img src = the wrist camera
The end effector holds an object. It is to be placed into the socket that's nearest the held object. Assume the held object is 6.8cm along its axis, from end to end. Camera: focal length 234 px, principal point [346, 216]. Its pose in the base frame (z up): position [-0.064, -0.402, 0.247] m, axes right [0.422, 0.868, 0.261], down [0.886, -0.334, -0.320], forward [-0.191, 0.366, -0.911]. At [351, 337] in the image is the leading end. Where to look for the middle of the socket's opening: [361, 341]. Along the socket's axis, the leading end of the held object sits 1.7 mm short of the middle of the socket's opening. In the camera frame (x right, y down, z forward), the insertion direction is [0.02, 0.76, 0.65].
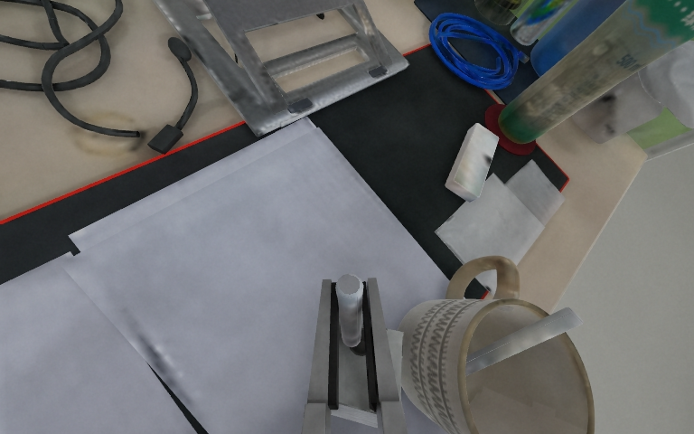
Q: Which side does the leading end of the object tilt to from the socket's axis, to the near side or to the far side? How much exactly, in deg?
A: Far side, 5 deg
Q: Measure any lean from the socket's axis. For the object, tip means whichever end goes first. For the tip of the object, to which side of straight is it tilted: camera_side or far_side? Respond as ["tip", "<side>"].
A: ["tip", "far_side"]
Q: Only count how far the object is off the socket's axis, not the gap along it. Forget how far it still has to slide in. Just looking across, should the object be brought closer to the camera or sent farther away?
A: closer
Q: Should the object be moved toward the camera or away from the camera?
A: toward the camera
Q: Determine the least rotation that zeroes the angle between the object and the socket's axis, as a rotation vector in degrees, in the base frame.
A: [-2, -4, -2]
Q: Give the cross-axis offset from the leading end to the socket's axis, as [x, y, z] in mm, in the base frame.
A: [3.7, 4.5, 2.5]
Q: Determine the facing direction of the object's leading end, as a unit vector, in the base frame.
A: [0.50, 0.05, -0.87]
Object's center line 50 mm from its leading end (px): [350, 302]
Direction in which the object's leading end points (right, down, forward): [0.03, 0.70, 0.71]
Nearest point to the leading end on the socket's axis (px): [361, 340]
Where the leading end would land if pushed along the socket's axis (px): [351, 338]
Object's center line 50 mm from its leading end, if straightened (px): [351, 294]
